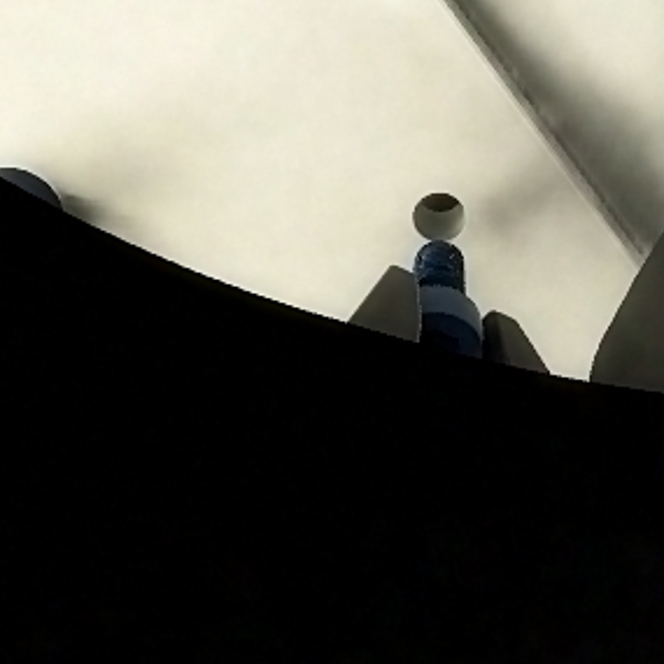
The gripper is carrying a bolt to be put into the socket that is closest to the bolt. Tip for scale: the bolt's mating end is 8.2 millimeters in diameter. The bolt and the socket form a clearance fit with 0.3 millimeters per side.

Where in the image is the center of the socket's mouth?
[439, 217]
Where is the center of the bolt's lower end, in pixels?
[439, 261]
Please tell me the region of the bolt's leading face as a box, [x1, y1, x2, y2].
[414, 239, 464, 284]
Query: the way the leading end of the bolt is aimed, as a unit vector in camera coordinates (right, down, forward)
[0.01, -0.34, 0.94]
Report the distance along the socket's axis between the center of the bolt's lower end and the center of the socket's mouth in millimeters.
10.7 mm
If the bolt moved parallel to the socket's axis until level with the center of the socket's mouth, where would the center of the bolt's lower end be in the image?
[439, 235]
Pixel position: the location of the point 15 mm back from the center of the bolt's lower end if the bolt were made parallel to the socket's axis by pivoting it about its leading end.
[438, 304]
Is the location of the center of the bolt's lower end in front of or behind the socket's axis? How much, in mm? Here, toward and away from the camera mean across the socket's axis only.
3.4 mm behind
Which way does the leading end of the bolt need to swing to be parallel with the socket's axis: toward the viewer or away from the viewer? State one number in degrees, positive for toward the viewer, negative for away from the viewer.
-1.2
